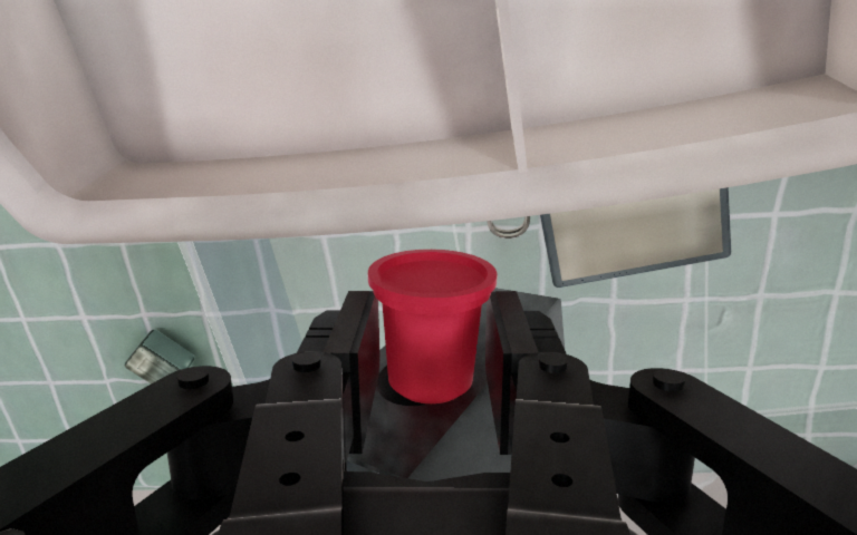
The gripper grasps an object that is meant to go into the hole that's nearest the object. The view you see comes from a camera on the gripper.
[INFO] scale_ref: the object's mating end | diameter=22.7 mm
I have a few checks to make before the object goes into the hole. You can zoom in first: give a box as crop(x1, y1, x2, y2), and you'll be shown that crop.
crop(270, 240, 550, 520)
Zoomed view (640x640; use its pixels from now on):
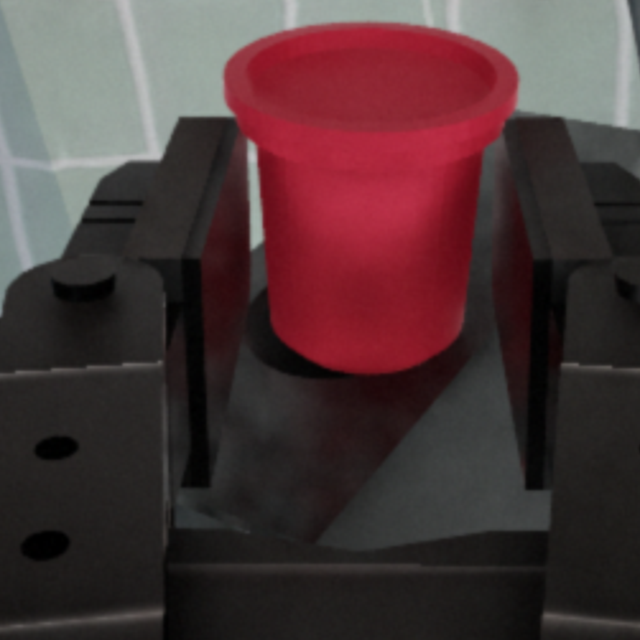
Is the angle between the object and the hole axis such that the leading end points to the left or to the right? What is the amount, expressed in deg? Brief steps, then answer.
Leading end at [366, 330]
30 mm back along its center line: [371, 74]
If it were straight, that would be at [319, 88]
The difference has a component of 54.0 px to the right
At about 10.0 px/mm, that's 54.0 / 10.0 = 5.4 mm
Its back end leans asin(5.4 / 30) = 10° that way, so its leading end points to the left
=> 10° left
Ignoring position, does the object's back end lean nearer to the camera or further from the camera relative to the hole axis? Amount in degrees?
4° further
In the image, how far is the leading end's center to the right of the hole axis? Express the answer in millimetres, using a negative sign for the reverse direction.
1.6
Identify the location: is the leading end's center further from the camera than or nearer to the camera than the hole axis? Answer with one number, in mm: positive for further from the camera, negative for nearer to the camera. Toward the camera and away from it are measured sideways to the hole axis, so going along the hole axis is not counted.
-7.2
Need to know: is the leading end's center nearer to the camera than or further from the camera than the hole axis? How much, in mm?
7.2 mm nearer
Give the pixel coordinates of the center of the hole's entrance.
[347, 310]
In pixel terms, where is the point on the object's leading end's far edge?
[356, 284]
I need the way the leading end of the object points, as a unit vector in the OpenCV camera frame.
[-0.01, 0.93, 0.37]
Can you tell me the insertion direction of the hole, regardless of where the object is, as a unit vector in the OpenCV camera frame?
[0.16, 0.88, 0.44]
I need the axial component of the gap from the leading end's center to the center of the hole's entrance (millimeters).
2.0
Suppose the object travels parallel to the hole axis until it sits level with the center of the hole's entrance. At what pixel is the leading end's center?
[369, 345]
